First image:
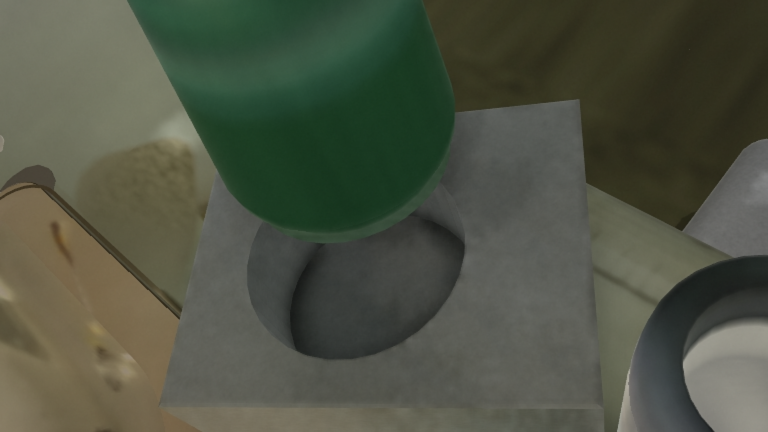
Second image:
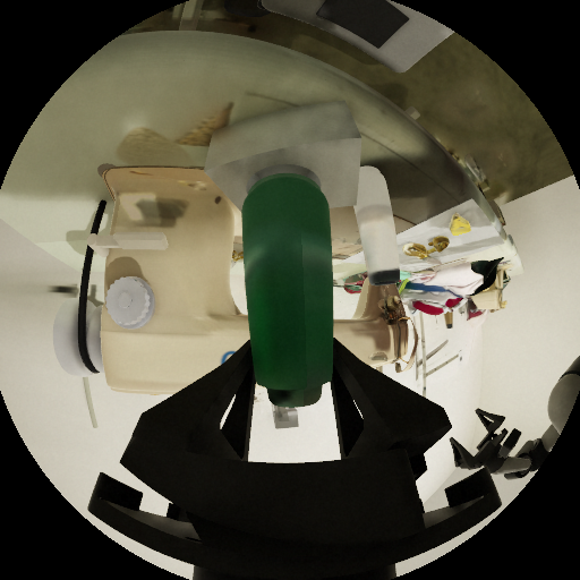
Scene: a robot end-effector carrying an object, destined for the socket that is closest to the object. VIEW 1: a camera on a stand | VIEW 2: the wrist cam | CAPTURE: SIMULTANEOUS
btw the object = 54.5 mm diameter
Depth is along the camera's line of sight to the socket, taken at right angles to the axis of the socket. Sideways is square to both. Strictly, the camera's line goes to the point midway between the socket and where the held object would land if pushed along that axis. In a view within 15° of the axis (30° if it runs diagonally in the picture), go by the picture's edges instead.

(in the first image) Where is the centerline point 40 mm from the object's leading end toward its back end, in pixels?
(288, 21)

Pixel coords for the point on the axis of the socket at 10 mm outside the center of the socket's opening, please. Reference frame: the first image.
(339, 230)

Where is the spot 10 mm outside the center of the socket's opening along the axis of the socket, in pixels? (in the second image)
(284, 199)

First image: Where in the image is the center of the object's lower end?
(347, 156)

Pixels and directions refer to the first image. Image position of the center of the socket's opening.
(352, 250)

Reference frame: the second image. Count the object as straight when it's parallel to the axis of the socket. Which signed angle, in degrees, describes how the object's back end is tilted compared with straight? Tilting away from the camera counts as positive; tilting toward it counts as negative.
-5°

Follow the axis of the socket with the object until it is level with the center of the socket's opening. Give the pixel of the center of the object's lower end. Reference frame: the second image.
(283, 177)

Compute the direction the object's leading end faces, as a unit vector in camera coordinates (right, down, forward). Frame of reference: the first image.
[0.24, 0.58, 0.78]

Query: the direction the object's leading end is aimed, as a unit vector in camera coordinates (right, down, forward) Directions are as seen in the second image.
[-0.05, -0.97, 0.25]

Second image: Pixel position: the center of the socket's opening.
(283, 189)

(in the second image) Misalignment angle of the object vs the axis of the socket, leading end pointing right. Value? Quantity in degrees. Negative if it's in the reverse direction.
0

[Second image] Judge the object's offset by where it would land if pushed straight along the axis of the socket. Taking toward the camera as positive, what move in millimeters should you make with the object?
-14.7 mm

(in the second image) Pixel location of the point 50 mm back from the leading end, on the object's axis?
(288, 270)

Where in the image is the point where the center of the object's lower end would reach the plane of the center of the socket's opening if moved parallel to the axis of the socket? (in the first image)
(371, 201)

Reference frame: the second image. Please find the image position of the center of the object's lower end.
(284, 199)

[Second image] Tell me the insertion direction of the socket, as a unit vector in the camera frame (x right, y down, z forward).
[-0.06, -0.98, 0.17]

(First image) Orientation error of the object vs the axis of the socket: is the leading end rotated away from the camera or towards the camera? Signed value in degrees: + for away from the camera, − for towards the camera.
-4
